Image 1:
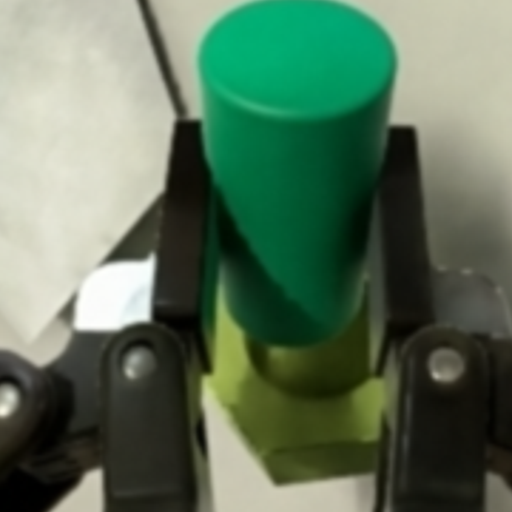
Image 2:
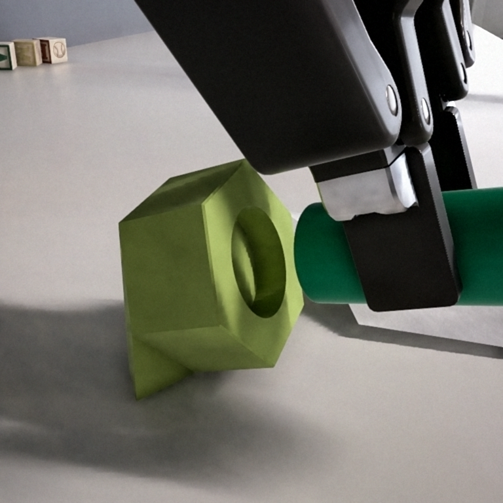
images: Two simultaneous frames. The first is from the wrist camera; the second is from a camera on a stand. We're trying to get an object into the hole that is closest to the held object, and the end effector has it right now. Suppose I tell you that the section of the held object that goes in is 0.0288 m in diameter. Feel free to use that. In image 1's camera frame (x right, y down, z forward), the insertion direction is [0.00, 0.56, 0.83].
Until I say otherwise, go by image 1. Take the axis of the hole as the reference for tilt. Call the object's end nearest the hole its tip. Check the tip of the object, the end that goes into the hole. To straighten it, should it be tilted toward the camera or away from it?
Away from it
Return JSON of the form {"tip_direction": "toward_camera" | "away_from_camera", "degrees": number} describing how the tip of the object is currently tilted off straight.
{"tip_direction": "toward_camera", "degrees": 4}
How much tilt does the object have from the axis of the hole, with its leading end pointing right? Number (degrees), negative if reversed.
-6
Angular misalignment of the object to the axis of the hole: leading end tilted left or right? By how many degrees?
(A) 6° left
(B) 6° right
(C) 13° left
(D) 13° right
A
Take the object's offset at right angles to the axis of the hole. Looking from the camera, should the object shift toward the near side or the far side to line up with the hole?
Near side
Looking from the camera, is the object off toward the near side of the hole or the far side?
Far side
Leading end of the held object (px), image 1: (291, 289)
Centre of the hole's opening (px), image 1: (317, 329)
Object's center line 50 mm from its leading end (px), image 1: (296, 106)
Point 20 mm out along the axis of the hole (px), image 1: (311, 284)
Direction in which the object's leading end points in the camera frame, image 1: [-0.09, 0.62, 0.78]
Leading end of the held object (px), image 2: (315, 252)
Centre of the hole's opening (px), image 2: (260, 261)
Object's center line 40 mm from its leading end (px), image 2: (459, 247)
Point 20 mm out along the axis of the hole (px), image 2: (324, 251)
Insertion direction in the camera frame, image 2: [-0.87, 0.15, 0.47]
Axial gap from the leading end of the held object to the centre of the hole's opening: 15.4 mm
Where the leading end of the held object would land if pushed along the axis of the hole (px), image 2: (267, 260)
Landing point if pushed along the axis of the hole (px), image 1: (298, 323)
